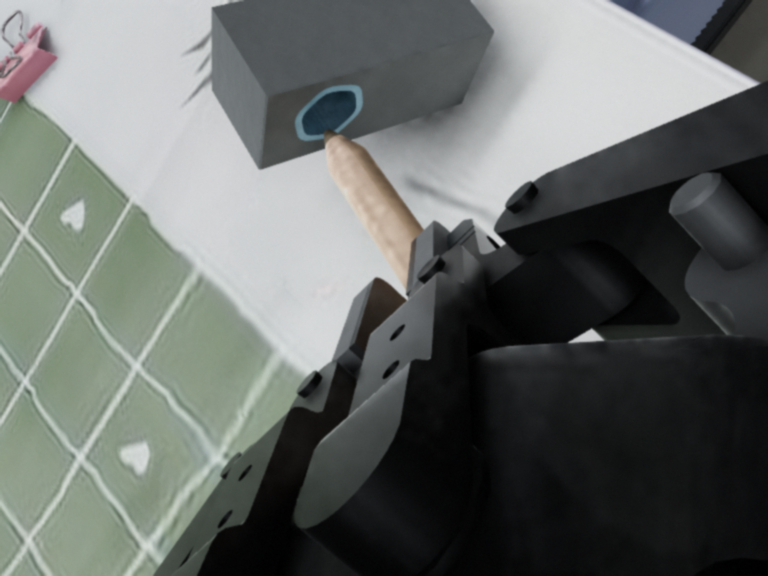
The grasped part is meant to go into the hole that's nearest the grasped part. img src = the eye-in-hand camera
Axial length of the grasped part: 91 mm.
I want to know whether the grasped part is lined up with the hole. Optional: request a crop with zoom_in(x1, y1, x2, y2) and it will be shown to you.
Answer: zoom_in(230, 80, 450, 300)
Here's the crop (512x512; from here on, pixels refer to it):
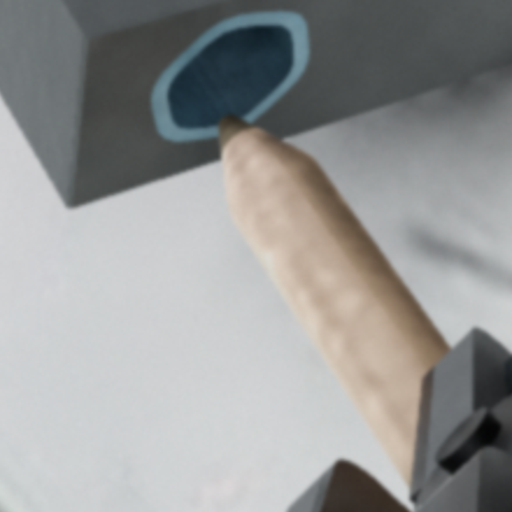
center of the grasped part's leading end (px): [227, 123]
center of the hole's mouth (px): [231, 78]
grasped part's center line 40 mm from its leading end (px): [387, 355]
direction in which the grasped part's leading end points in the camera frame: [-0.46, -0.73, 0.51]
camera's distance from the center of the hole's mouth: 19.3 cm
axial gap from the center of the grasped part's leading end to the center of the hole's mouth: 3.2 mm
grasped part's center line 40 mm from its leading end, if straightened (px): [401, 392]
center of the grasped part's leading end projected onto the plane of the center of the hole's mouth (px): [215, 103]
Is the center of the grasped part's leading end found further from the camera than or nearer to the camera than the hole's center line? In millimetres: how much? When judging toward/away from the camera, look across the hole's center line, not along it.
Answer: further, 2.5 mm
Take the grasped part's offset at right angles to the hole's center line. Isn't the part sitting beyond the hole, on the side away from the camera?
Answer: Yes
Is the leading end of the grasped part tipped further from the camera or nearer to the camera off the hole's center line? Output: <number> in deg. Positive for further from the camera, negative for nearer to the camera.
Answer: +13
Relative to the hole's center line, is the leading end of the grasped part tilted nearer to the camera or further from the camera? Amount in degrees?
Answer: further, 13 degrees
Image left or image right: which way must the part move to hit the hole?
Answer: Image right
